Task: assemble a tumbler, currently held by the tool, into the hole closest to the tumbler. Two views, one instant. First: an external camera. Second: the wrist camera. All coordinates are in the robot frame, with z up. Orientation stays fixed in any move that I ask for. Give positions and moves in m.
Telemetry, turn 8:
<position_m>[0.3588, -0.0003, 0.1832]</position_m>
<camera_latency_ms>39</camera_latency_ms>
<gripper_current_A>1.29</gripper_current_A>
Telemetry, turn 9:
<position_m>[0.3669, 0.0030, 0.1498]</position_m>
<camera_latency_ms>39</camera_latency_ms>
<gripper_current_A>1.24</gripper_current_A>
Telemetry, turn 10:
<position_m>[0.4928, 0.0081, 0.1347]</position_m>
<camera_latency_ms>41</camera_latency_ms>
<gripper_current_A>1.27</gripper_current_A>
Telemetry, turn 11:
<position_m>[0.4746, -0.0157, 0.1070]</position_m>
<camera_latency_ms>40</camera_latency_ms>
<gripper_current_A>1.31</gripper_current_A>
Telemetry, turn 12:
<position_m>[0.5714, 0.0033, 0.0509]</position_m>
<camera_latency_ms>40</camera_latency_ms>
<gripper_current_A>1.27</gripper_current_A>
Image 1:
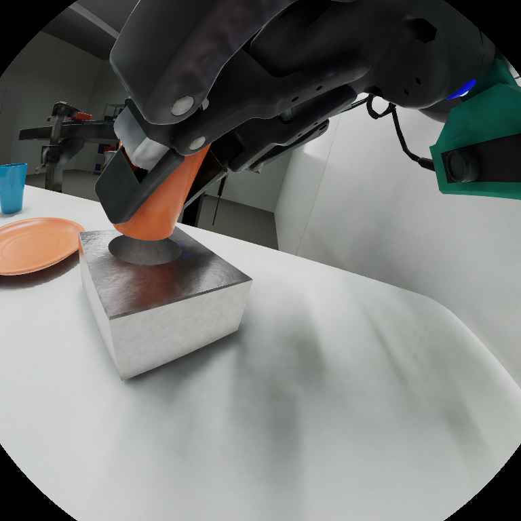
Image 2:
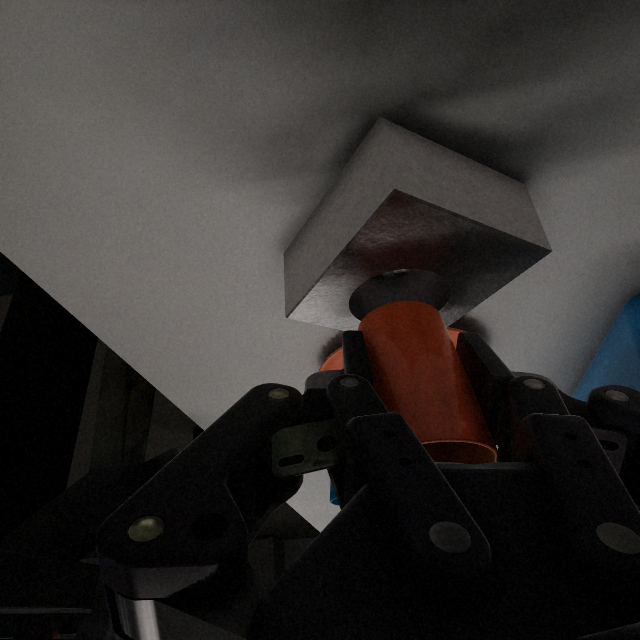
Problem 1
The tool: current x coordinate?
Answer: 0.5714
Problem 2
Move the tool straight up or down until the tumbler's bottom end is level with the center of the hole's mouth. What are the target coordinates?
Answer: [0.5714, 0.0033, 0.0419]
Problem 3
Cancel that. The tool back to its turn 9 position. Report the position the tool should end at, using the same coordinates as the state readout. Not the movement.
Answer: [0.3669, 0.0030, 0.1498]
